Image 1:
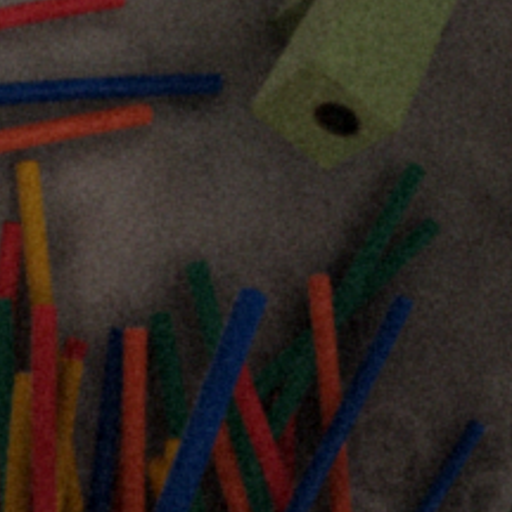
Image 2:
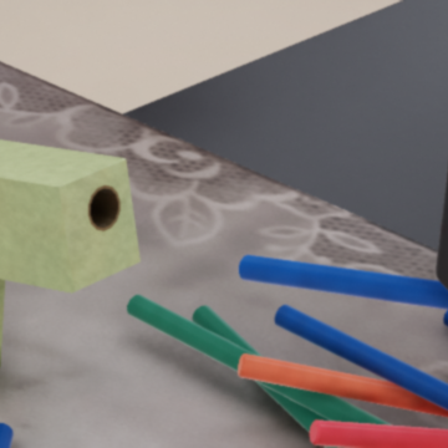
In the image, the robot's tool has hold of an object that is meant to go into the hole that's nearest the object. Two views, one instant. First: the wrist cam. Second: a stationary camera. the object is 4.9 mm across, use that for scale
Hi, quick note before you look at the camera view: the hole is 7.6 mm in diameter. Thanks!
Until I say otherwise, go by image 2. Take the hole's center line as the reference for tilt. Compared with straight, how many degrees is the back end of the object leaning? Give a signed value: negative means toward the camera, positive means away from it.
+5°

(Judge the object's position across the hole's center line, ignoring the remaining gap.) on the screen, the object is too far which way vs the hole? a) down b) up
a

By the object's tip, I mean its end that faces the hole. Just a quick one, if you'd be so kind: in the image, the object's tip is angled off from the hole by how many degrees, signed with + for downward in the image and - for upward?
+2°

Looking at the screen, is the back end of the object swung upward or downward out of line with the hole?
upward

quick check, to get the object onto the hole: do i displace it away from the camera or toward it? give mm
toward the camera, 7 mm
